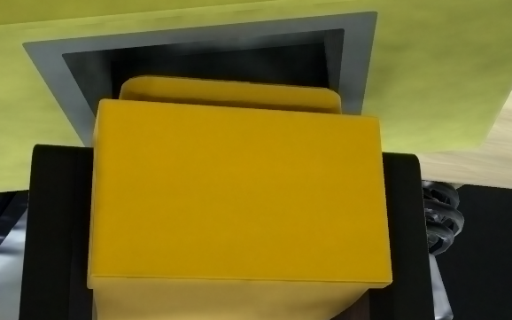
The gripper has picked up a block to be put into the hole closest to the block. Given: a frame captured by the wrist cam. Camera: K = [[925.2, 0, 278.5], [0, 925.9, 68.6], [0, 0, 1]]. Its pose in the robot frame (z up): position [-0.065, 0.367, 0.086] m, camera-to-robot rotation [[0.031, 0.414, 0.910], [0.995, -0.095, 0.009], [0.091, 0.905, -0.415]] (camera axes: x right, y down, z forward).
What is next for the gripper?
Swing the block's tail end 3° right, pivoting on its leading end. Turn it 15° counterclockwise, as seen from its tail end. Then guide it straight in.

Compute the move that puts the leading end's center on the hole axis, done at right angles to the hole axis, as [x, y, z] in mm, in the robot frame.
[0.1, -0.2, 0.0]

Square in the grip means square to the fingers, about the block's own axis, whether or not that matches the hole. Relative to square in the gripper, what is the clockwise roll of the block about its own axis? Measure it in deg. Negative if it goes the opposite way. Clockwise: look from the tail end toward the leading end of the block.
4

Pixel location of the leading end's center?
(218, 121)

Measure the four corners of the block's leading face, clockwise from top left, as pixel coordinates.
(124, 71), (347, 87), (291, 160), (105, 150)

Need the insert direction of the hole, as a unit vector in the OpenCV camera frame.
[-0.09, -0.91, 0.41]

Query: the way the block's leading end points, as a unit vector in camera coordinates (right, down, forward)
[-0.03, -0.91, 0.42]

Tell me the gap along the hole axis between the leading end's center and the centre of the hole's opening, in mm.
3.6

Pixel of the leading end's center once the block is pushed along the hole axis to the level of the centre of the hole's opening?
(216, 95)

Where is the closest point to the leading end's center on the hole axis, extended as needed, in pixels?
(216, 122)
